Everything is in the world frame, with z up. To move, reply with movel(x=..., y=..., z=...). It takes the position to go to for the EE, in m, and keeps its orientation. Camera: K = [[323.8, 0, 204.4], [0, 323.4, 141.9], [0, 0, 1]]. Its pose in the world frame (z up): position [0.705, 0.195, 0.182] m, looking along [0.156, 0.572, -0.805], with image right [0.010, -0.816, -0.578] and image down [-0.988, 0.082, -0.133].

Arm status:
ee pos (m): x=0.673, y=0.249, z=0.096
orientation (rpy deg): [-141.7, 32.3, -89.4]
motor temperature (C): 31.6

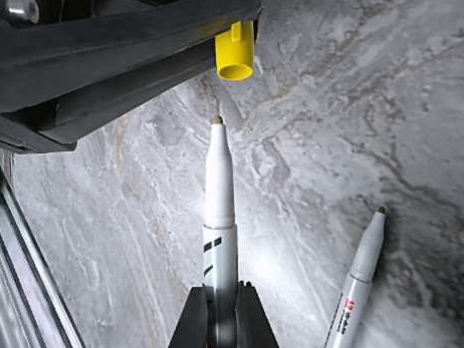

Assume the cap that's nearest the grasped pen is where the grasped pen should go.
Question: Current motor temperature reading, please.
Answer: 31.6 C
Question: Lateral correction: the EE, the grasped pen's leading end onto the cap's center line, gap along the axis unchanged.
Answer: movel(x=0.673, y=0.245, z=0.093)
